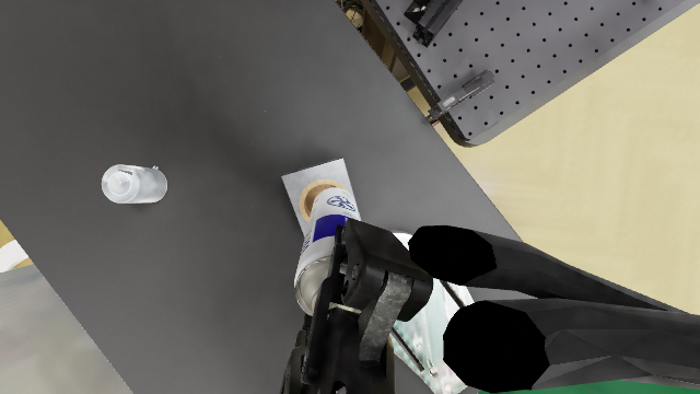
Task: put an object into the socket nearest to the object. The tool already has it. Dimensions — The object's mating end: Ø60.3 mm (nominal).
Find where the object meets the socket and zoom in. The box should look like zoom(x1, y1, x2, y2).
zoom(270, 160, 380, 270)
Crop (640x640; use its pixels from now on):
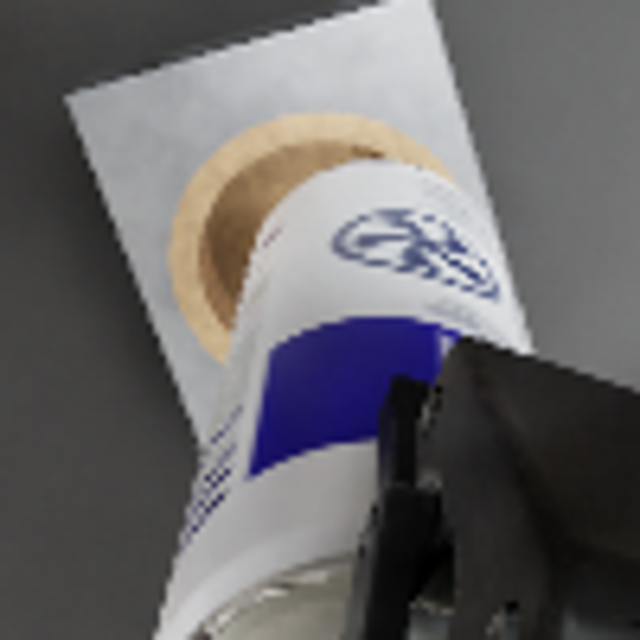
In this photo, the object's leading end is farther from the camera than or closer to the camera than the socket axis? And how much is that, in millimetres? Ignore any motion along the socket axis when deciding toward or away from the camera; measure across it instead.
closer, 4.8 mm
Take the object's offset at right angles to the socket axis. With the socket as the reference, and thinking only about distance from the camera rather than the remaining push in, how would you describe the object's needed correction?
Further from the camera
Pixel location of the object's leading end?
(377, 273)
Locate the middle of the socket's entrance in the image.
(325, 261)
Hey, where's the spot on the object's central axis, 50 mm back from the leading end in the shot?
(378, 359)
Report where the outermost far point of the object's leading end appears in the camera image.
(368, 380)
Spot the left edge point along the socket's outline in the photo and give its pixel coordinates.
(198, 253)
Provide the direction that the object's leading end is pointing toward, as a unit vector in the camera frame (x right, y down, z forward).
[-0.07, -0.32, 0.95]
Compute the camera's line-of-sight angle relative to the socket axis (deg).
19°
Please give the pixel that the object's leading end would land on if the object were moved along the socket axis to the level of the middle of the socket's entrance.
(377, 247)
